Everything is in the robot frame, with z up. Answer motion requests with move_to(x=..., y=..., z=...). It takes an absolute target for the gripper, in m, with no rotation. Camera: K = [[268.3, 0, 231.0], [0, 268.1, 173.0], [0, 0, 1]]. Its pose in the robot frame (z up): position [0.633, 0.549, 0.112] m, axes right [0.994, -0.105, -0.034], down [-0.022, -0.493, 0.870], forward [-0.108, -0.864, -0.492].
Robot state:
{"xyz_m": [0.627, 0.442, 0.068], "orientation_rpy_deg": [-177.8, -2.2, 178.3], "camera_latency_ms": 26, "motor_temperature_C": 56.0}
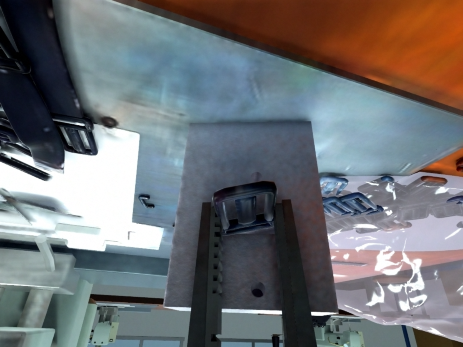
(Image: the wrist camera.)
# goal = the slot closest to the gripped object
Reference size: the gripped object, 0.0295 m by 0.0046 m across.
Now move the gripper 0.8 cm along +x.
move_to(x=0.635, y=0.442, z=0.068)

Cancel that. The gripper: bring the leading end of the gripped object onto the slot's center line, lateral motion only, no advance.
move_to(x=0.632, y=0.442, z=0.066)

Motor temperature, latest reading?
56.0 C
